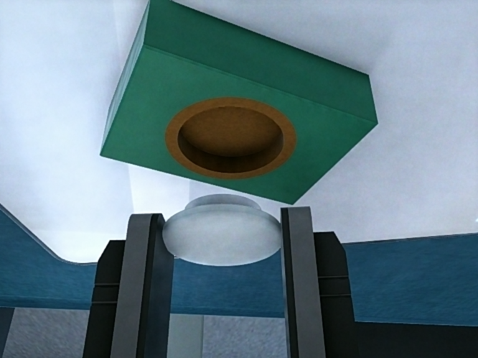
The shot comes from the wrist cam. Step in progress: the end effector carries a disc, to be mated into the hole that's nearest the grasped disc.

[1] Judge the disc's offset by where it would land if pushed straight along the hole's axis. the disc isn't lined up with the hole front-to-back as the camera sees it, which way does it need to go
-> back, away from the camera
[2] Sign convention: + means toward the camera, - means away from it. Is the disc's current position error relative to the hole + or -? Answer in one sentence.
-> The error is +.
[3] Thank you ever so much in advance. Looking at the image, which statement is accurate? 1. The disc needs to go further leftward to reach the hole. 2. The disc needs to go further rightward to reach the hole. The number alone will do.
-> 2
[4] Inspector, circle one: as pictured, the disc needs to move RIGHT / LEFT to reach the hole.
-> Right
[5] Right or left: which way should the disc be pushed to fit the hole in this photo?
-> It should be pushed to the right.
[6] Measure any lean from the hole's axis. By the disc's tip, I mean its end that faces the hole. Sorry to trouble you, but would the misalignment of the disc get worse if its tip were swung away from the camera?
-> No
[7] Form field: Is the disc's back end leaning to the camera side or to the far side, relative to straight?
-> The back end leans 3° to the far side.
